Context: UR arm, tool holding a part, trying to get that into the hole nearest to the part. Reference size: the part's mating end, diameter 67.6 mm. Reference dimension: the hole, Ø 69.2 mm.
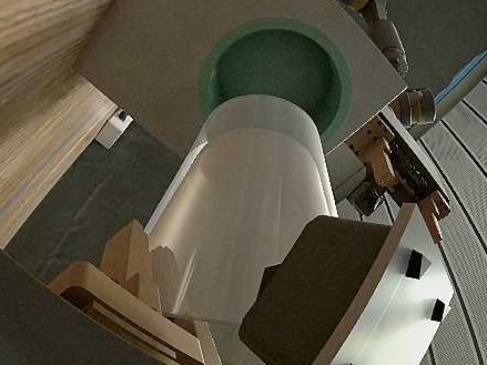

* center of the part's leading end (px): (261, 137)
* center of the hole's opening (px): (275, 94)
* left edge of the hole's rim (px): (209, 94)
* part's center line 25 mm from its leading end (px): (255, 175)
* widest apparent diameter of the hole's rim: 132 px
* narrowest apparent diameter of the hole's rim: 123 px
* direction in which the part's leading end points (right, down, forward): [0.21, -0.70, 0.69]
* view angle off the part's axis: 46 degrees
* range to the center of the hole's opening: 18.0 cm
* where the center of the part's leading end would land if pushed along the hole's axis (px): (261, 129)
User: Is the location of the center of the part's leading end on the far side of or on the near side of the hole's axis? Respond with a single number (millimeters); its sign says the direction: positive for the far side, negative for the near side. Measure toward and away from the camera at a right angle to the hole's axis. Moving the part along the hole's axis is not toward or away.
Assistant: 20.1
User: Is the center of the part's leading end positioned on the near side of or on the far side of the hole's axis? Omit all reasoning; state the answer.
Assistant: far side
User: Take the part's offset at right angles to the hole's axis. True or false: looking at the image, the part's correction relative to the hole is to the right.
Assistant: True
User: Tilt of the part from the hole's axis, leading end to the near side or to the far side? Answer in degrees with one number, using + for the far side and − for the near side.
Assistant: -17
